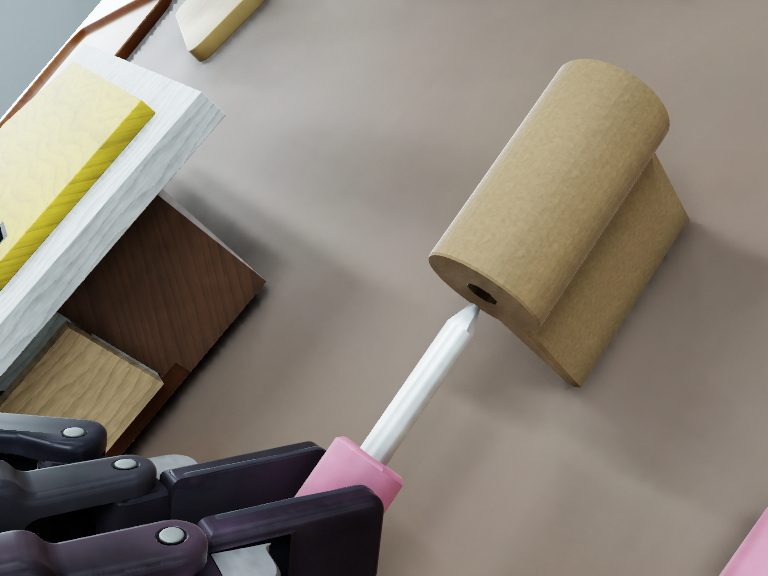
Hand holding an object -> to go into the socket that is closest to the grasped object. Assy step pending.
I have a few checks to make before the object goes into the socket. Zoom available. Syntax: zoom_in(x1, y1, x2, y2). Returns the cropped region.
zoom_in(380, 240, 560, 420)
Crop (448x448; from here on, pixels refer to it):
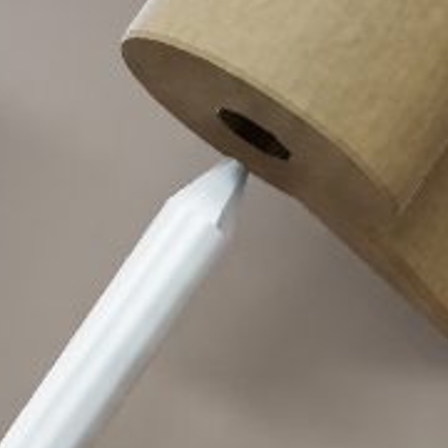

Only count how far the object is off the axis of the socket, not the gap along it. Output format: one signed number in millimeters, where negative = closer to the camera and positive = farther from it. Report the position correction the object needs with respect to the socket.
-3

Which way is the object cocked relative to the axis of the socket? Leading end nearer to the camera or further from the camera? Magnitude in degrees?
further, 1 degree
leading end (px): (239, 163)
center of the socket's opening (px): (253, 134)
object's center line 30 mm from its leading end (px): (59, 427)
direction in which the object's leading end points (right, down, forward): [0.57, -0.80, 0.17]
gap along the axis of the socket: 2 mm
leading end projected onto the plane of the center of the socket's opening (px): (253, 142)
